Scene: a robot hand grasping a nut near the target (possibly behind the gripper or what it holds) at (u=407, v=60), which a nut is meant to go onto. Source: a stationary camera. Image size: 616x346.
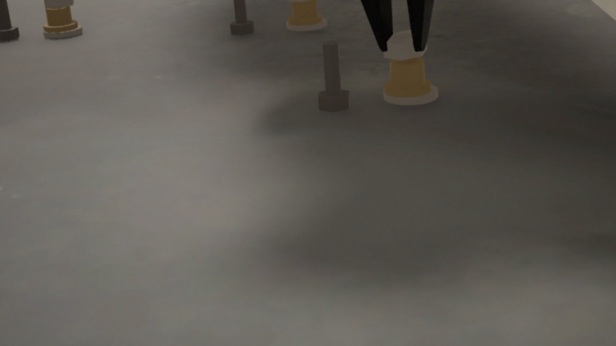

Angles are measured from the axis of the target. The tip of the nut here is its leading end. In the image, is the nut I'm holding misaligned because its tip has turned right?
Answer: Yes
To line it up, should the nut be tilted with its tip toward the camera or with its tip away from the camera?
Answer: Tilt it 3.3° with its tip toward the camera.
